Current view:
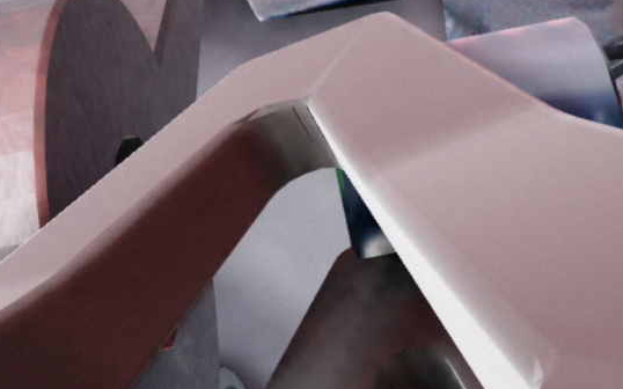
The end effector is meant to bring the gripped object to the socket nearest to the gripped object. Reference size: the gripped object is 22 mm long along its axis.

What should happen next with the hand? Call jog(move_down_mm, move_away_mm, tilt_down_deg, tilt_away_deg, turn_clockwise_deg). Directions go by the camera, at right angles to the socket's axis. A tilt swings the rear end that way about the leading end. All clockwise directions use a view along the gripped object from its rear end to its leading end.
jog(3.4, 7.7, 0, -5, 0)
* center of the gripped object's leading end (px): (334, 163)
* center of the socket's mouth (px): (149, 241)
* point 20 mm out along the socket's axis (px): (367, 197)
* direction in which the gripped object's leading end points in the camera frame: [-0.98, 0.20, -0.03]
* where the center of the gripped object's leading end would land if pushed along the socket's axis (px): (117, 207)
